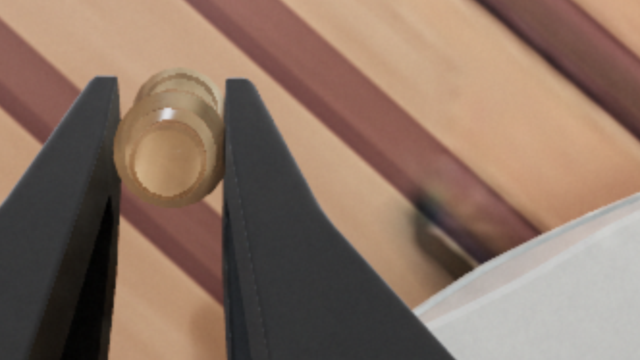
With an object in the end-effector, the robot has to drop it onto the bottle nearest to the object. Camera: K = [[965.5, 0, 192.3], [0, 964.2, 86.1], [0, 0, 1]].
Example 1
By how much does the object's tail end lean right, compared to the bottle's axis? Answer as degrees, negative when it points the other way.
-1
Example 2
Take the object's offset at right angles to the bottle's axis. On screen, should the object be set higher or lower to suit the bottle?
higher
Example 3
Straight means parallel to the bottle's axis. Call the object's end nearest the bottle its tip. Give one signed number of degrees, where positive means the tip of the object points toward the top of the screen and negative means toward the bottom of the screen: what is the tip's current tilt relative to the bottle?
5
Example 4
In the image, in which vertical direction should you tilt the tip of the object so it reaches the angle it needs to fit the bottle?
Down
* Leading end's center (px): (174, 141)
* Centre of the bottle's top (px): (180, 112)
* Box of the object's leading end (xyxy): [121, 89, 226, 193]
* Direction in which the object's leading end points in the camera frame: [0.01, -0.02, 1.00]
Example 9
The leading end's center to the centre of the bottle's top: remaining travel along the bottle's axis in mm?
Hard to tell from nearly end-on: roughly 0 to 11 mm. A side view would settle it.
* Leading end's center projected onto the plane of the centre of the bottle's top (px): (174, 141)
